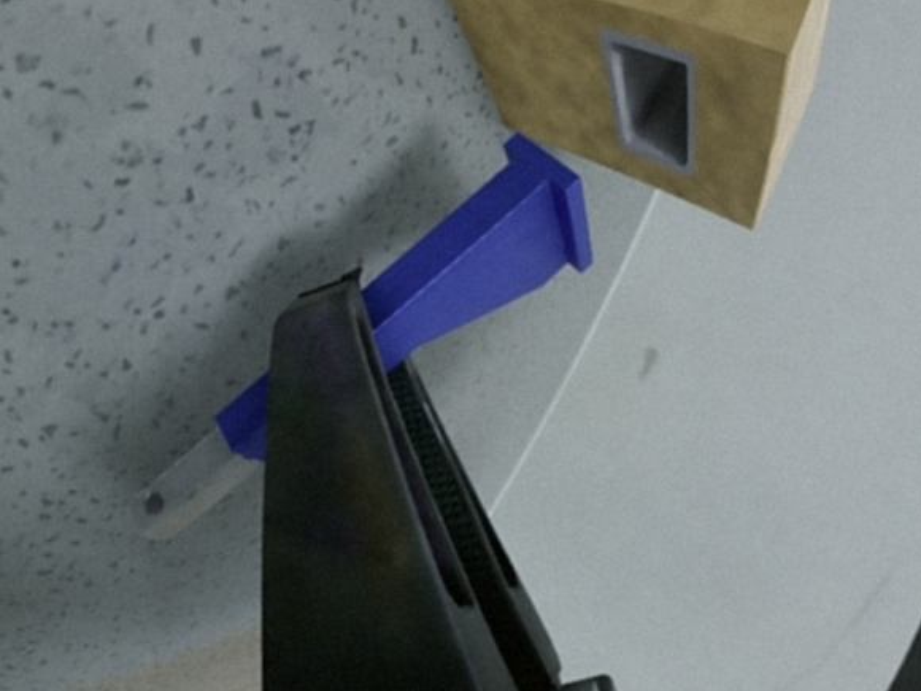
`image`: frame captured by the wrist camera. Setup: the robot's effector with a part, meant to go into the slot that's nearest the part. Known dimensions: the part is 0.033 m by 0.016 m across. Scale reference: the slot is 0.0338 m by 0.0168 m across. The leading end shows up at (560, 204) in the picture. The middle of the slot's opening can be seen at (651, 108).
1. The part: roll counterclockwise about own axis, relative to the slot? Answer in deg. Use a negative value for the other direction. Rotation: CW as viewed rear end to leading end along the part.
-1
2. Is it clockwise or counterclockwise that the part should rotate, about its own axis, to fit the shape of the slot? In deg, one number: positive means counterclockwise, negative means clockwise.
1
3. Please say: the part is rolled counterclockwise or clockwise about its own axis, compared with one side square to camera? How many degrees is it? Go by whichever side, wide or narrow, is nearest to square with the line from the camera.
29° counterclockwise
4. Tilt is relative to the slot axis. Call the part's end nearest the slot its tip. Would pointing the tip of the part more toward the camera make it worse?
Yes
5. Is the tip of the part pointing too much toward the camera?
Yes
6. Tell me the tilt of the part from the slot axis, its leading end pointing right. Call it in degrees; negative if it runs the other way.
13
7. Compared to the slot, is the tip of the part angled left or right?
Right.
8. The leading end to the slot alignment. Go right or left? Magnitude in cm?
0.5 cm right
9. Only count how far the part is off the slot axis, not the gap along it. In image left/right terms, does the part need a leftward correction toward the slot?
No
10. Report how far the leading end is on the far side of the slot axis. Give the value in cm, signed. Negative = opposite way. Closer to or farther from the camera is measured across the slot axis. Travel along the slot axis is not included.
0.3
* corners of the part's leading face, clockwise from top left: (517, 130), (582, 177), (594, 266), (544, 223)
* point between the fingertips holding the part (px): (349, 323)
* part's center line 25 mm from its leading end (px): (465, 289)
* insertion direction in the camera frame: [0.58, -0.78, 0.21]
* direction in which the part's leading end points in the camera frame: [0.75, -0.65, 0.12]
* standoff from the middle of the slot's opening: 2.9 cm
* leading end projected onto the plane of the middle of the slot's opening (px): (626, 101)
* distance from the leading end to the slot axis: 0.6 cm
